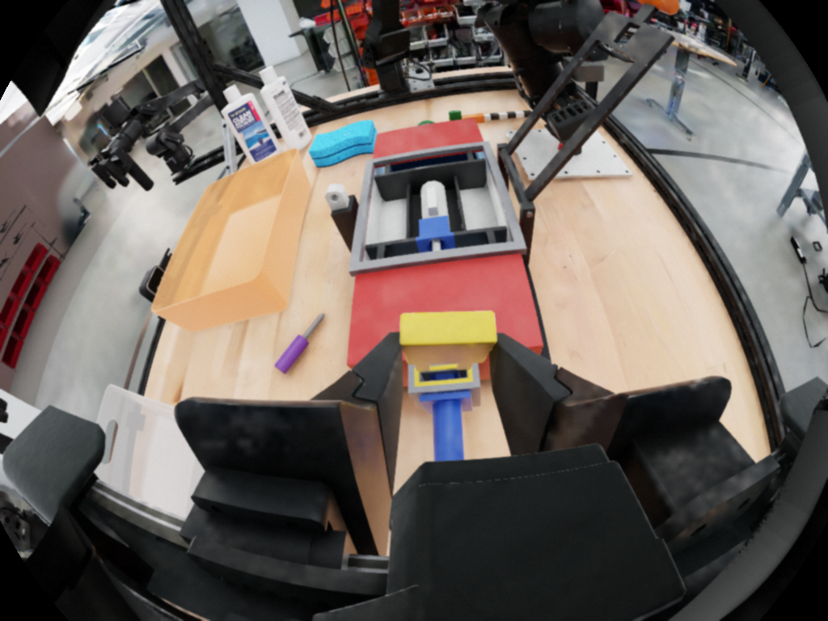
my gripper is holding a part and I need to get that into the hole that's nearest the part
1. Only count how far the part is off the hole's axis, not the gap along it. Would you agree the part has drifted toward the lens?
Yes

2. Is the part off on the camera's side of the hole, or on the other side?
the camera's side

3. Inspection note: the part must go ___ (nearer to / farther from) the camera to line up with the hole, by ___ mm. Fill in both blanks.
Farther from, 7.9 mm

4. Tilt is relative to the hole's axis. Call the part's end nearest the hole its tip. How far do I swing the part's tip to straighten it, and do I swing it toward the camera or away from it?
11°, toward the camera

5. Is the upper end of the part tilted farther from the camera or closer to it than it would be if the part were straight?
closer

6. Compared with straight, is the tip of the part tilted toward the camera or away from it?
The tip is tilted 11° away from the camera.

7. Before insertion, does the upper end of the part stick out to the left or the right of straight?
right

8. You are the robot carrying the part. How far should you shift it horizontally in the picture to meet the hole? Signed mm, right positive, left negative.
-1.1 mm

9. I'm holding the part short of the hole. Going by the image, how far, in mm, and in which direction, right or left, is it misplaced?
1.1 mm, right

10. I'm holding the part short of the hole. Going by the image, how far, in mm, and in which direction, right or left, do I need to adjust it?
1.1 mm, left
